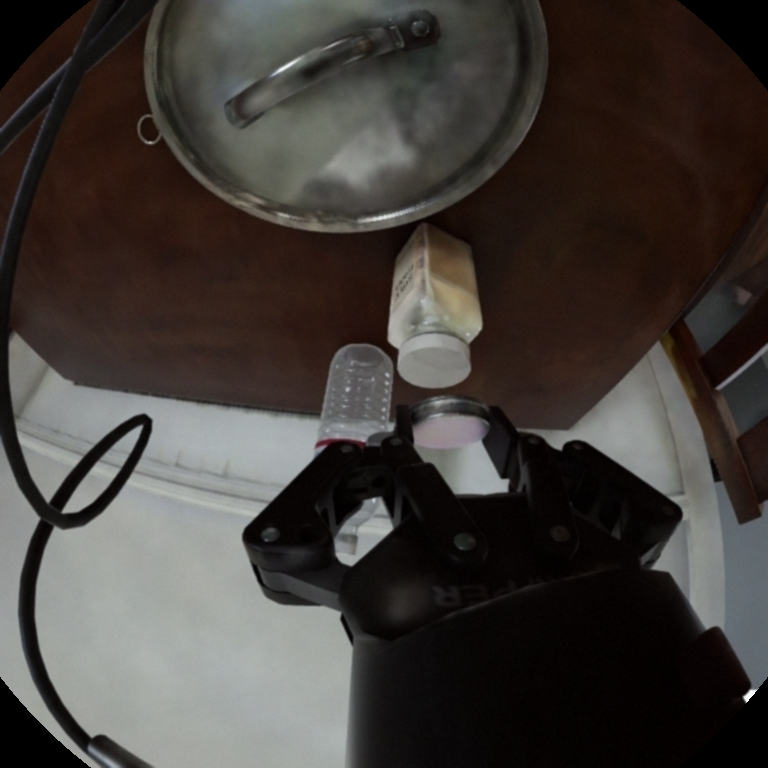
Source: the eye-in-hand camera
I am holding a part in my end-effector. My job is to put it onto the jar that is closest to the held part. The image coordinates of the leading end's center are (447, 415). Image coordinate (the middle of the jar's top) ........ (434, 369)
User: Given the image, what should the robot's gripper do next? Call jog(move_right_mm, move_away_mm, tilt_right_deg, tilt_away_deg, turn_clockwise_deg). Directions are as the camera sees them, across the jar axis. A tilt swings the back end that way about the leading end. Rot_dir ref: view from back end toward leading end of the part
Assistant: jog(-6.7, -10.7, -3, 0, 0)

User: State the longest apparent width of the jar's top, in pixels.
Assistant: 73

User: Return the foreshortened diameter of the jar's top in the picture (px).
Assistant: 41

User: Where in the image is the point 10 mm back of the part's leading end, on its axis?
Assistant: (448, 433)

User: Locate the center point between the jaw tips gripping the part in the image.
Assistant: (446, 419)

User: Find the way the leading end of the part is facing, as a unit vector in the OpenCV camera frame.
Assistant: [0.03, -0.85, 0.52]

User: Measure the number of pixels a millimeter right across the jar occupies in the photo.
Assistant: 1.9

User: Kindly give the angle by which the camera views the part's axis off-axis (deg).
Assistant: 64

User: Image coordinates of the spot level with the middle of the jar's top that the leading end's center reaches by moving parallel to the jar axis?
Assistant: (446, 380)

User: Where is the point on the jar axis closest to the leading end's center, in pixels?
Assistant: (434, 405)

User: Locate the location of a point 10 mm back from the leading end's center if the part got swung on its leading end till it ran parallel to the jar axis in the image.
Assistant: (447, 433)
